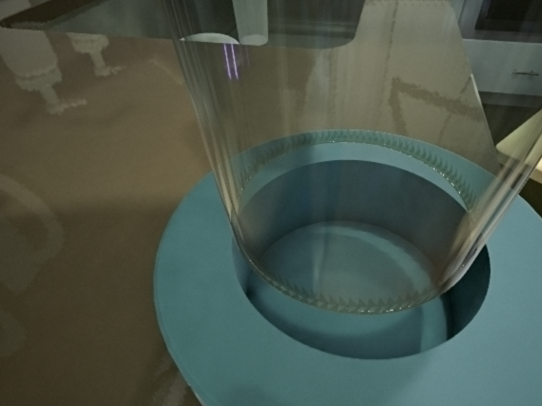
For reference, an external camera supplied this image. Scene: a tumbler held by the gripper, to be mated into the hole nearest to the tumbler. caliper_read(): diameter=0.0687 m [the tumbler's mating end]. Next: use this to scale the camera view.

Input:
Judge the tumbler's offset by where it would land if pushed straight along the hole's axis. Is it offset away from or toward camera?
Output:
Away
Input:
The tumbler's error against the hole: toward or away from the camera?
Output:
Away
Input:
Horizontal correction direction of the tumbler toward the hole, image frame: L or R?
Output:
R
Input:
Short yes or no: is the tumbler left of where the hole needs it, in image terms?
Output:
Yes
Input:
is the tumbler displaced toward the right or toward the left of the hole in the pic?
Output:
toward the left
